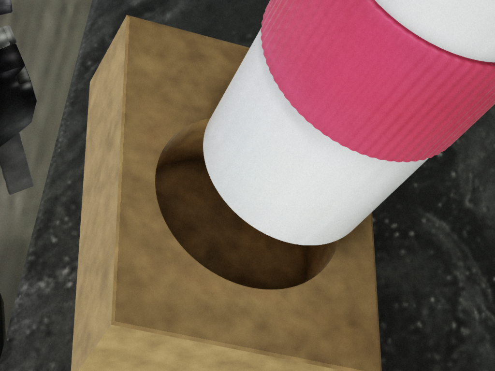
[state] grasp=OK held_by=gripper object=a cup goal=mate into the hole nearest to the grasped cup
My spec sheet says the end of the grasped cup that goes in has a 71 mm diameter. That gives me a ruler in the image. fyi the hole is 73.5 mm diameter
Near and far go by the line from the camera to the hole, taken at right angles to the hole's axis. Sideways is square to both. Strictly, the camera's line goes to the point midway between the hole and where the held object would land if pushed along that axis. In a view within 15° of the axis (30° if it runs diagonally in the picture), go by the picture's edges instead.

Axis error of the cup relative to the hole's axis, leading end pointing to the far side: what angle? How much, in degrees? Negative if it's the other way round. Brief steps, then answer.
If it were straight, the cup would be seen about 42° from end-on
It's seen about 45° from end-on
Its back end leans 45 - 42 = 3° to the far side, so its leading end points to the near side
Answer: -3
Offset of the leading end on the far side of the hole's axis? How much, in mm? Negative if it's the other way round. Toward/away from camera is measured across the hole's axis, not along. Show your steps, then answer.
Leading end at (284, 171), hole at (249, 200)
Gap along the axis ≈ 2.8 mm
Pushed straight in, it lands at (280, 175)
Its miss has a component of 39.5 px to the far side
Scale that way ≈ 2.04 px/mm
Offset = 39.5 / 2.04 = 19.4 mm
Answer: 19.4
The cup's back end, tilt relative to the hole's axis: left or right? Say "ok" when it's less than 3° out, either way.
ok
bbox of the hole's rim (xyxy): [155, 117, 340, 289]
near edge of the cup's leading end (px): (244, 223)
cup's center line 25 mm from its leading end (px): (314, 132)
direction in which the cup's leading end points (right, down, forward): [-0.42, 0.55, 0.72]
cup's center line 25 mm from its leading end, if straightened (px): (312, 134)
